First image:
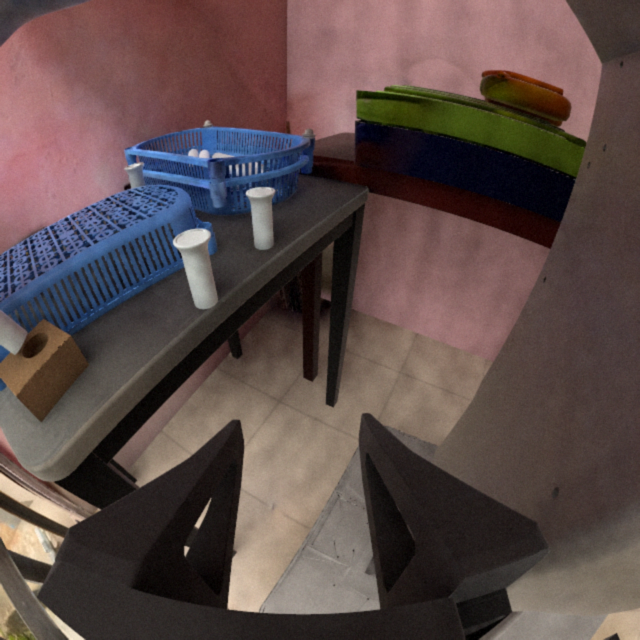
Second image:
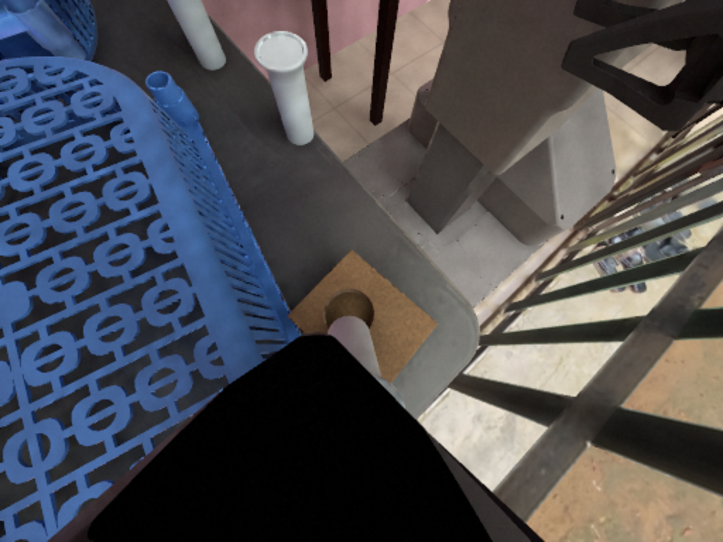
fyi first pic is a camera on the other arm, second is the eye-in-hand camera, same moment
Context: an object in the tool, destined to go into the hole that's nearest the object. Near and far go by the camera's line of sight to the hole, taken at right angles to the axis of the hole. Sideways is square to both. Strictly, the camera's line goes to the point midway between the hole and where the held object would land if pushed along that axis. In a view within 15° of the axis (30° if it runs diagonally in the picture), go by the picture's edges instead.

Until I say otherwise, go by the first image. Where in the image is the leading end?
[20, 343]
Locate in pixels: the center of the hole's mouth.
[35, 345]
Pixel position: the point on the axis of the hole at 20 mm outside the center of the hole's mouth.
[22, 326]
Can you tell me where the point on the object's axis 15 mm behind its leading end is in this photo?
[7, 332]
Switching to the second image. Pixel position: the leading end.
[348, 335]
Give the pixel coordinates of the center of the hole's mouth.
[348, 313]
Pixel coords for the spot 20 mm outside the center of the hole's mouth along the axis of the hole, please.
[348, 308]
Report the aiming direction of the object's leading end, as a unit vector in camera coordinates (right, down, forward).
[-0.06, -0.14, 0.99]
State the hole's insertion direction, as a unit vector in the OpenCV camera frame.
[-0.04, 0.27, 0.96]
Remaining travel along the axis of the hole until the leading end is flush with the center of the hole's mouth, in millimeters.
6.0 mm
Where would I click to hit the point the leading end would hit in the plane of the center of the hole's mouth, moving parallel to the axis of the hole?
[348, 336]
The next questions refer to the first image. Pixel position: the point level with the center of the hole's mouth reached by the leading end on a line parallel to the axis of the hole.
[24, 348]
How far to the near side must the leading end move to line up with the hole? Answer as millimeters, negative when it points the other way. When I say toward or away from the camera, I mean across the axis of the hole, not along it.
8.1
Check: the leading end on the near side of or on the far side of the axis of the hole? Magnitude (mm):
8.1 mm to the far side
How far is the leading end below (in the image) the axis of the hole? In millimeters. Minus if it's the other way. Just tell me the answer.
9.5
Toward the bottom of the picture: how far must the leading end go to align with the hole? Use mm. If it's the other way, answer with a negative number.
-9.5
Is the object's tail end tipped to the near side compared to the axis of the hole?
No
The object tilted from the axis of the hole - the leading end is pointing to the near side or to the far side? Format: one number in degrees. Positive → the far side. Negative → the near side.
-15.0
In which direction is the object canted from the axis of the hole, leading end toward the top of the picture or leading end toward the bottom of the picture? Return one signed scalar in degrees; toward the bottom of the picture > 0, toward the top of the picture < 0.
-18.8
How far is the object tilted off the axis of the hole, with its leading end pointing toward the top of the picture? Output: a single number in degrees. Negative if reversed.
18.8
